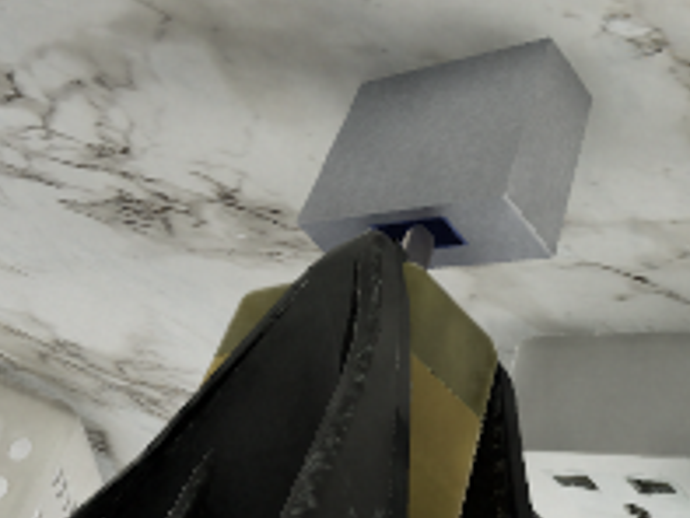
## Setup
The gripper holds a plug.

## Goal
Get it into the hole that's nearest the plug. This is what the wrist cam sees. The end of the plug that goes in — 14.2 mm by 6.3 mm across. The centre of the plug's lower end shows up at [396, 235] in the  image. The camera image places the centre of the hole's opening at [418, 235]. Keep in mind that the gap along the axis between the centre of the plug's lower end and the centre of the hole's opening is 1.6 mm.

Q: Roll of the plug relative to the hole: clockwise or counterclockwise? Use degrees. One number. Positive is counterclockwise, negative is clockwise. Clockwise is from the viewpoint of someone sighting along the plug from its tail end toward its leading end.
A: 4
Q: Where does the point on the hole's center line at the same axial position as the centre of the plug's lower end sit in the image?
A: [415, 242]
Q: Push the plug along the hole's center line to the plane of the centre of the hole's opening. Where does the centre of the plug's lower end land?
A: [399, 228]
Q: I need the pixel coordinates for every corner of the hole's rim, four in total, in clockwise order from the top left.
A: [373, 226], [441, 217], [464, 244], [396, 251]
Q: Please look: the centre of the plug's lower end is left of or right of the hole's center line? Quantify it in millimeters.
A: 3 mm left
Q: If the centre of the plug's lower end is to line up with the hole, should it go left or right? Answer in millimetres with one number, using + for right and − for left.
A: 3
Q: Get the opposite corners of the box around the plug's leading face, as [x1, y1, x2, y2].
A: [358, 219, 436, 251]
